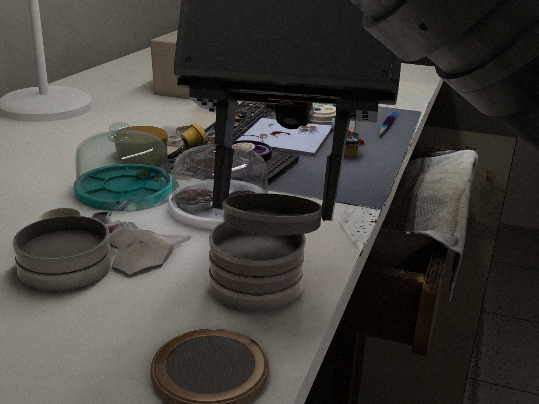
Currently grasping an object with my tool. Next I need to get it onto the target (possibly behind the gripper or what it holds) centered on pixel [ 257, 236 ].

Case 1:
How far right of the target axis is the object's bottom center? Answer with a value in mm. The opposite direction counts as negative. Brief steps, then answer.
Bottom at (271, 222), target at (257, 236)
Gap along the axis ≈ 16.5 mm
Pushed straight on, it lands at (271, 243)
Its miss has a component of 13.7 px right
Scale that way ≈ 1.42 px/mm
Offset = 13.7 / 1.42 = 9.6 mm
=> 9.6
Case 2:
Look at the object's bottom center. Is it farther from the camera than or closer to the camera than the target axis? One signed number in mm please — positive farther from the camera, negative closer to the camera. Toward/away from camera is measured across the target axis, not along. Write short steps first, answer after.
Bottom at (271, 222), target at (257, 236)
Gap along the axis ≈ 16.5 mm
Pushed straight on, it lands at (271, 243)
Its miss has a component of 6.6 px closer to the camera
Scale that way ≈ 0.68 px/mm
Offset = 6.6 / 0.68 = 9.7 mm
=> -9.7
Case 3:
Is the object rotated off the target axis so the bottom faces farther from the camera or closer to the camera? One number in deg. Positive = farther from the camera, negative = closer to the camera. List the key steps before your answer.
Bottom at (271, 222)
10 mm back along its center line: (272, 208)
If it were straight, that would be at (272, 209)
The difference has a component of 1.4 px farther from the camera
At about 0.63 px/mm, that's 1.4 / 0.63 = 2.2 mm
Its top leans asin(2.2 / 10) = 13° that way, so its bottom points closer to the camera
=> -13
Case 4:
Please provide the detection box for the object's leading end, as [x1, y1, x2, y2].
[223, 210, 320, 235]
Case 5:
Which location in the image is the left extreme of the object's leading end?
(223, 219)
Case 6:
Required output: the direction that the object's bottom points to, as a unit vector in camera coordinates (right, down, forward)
[-0.06, 0.97, 0.22]
